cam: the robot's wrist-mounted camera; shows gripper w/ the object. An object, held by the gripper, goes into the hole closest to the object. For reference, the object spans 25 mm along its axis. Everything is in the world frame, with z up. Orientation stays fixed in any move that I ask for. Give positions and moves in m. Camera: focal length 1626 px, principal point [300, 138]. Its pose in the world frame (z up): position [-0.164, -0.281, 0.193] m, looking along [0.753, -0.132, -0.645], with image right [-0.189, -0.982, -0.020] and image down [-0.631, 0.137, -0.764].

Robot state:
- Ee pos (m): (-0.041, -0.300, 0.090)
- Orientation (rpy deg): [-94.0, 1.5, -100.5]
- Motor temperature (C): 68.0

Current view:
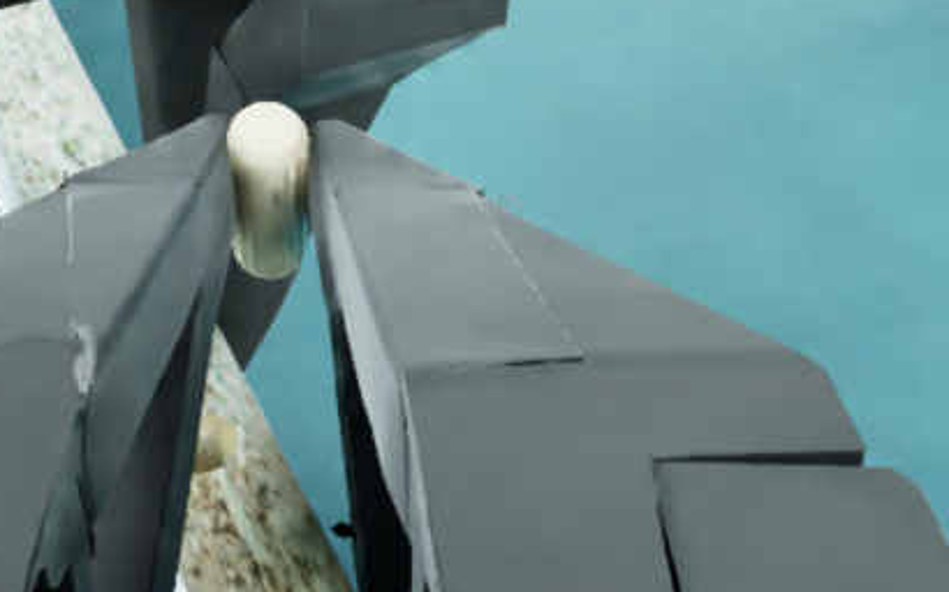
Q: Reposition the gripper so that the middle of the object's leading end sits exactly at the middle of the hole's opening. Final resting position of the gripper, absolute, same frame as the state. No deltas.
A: (-0.053, -0.290, 0.075)

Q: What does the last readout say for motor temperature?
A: 68.0 C
